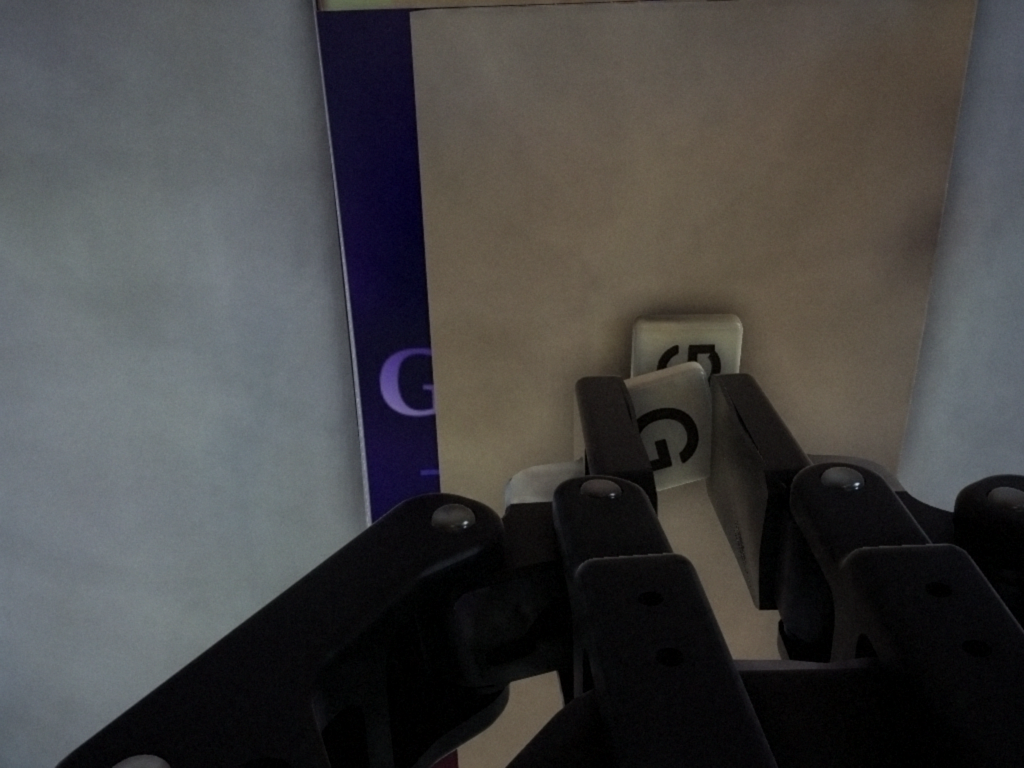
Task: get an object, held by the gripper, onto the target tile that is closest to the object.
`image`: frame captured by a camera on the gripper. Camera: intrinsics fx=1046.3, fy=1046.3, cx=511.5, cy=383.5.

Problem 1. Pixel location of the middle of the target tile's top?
[686, 372]

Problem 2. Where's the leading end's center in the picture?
[656, 426]

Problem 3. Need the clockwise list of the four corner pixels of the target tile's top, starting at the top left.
[635, 323], [745, 321], [736, 418], [631, 420]

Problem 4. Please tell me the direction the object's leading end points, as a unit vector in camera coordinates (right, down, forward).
[-0.03, -0.30, 0.95]

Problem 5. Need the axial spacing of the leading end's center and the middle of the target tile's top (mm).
14.7 mm

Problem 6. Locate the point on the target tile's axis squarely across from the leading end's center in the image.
[701, 411]

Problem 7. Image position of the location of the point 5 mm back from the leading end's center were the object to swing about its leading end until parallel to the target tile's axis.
[660, 441]

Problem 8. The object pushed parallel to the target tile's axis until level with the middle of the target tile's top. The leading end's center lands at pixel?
[645, 386]

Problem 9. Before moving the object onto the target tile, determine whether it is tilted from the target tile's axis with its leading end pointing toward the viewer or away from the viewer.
Away

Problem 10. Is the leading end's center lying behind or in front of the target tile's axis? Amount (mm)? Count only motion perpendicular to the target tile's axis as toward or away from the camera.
Behind, 0.2 mm

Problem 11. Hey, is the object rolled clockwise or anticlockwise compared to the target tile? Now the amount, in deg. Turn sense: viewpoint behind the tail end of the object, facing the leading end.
Anticlockwise, 15°

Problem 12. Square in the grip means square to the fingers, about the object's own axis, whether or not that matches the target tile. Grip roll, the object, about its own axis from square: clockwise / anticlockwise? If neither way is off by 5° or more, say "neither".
Anticlockwise

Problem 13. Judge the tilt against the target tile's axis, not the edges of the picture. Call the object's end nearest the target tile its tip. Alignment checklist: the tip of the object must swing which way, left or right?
right

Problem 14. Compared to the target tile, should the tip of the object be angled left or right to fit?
Right.

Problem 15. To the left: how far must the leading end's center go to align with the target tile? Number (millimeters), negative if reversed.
-7.9

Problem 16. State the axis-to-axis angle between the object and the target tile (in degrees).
10°
